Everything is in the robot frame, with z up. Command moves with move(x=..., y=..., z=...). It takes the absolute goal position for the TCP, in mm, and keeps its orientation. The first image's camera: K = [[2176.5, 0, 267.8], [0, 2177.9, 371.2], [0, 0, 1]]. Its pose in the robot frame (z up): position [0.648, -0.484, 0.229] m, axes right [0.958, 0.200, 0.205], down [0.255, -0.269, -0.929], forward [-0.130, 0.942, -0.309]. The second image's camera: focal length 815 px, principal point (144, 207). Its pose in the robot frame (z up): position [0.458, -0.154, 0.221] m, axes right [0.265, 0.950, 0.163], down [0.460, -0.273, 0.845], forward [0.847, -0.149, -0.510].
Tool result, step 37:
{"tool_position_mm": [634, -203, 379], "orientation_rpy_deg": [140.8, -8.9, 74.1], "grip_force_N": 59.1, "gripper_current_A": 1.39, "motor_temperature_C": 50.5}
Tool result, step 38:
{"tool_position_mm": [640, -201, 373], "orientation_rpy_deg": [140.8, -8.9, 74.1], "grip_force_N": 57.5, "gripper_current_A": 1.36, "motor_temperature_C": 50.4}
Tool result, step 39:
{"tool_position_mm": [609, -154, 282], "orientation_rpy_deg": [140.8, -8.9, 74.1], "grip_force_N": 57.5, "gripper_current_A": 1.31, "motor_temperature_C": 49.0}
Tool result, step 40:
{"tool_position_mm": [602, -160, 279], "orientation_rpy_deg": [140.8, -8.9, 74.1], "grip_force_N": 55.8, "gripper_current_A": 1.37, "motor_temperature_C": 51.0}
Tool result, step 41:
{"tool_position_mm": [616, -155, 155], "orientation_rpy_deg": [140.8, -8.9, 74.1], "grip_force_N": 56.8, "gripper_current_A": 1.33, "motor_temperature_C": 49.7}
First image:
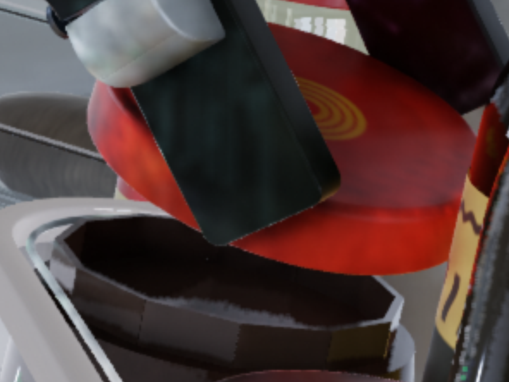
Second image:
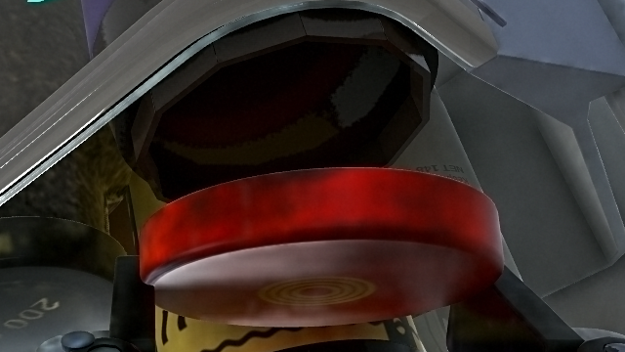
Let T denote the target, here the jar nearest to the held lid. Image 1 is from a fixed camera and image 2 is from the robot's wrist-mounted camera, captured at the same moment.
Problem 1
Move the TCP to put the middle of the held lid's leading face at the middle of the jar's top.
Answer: move(x=612, y=-155, z=137)
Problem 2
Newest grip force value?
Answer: 56.8 N
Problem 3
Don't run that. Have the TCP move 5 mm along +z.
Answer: move(x=616, y=-155, z=160)
